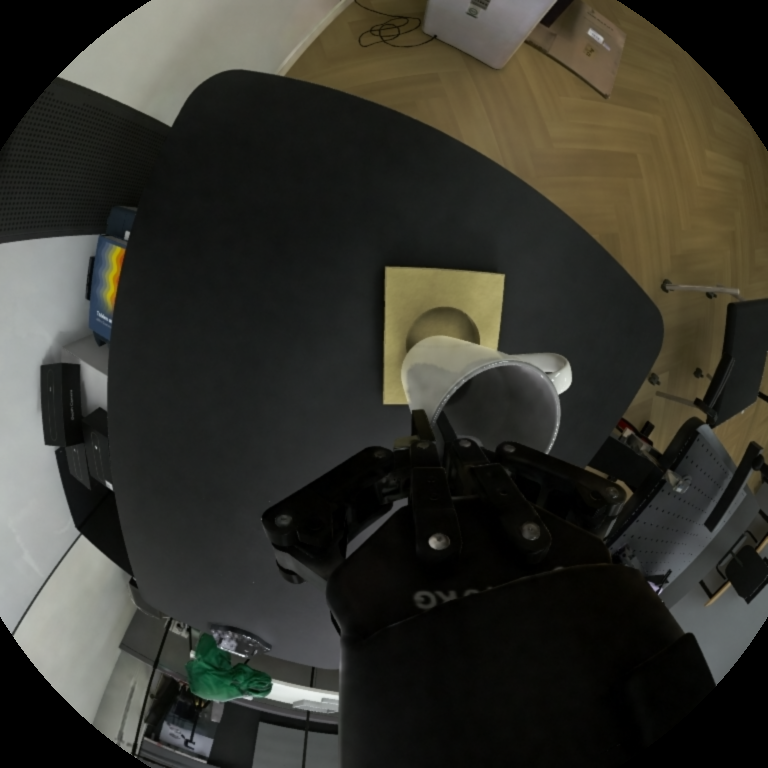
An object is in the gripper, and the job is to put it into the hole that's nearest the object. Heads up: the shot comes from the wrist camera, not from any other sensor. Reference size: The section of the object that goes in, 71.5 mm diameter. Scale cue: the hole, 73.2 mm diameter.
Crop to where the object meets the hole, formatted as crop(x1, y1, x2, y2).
crop(290, 260, 570, 540)
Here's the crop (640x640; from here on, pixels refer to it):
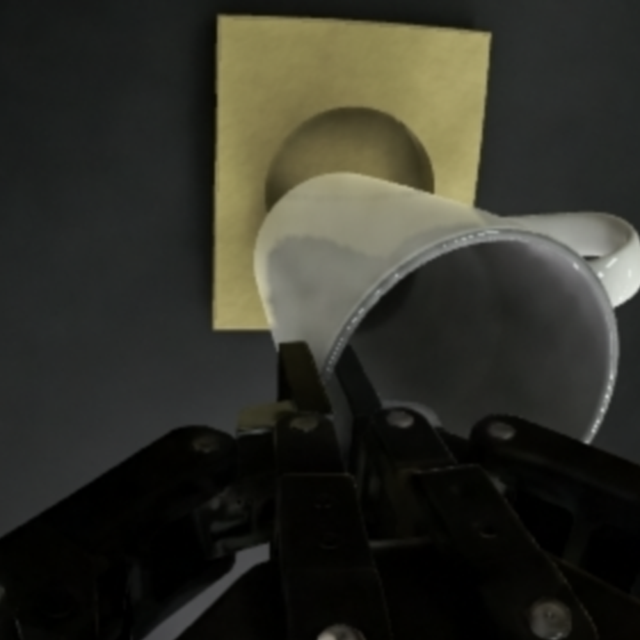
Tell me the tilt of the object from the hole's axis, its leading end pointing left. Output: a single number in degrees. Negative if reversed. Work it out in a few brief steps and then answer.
Leading end at (337, 256)
50 mm back along its center line: (377, 296)
If it were straight, that would be at (363, 307)
The difference has a component of 13.0 px right
At about 2.87 px/mm, that's 13.0 / 2.87 = 4.5 mm
Its back end leans asin(4.5 / 50) = 5° that way, so its leading end points left
Answer: 5
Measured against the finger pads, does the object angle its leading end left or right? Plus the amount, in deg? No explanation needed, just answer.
left, 4°
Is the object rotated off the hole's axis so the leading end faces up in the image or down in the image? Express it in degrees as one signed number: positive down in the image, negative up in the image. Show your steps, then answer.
Leading end at (337, 256)
50 mm back along its center line: (377, 296)
If it were straight, that would be at (363, 307)
The difference has a component of 10.6 px up in the image
At about 2.73 px/mm, that's 10.6 / 2.73 = 3.9 mm
Its back end leans asin(3.9 / 50) = 4° that way, so its leading end points down in the image
Answer: 4
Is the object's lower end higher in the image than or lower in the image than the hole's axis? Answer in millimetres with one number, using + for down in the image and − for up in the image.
21.1
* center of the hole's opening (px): (351, 192)
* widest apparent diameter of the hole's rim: 172 px
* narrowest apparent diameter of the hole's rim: 163 px
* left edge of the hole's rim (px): (264, 192)
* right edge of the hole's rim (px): (434, 194)
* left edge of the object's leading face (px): (253, 258)
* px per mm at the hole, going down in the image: 2.3
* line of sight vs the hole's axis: 19°
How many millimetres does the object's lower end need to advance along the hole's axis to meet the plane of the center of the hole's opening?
Unclear from this far: roughly 14 to 45 mm. A closer look would help.
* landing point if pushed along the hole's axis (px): (329, 240)
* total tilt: 7°
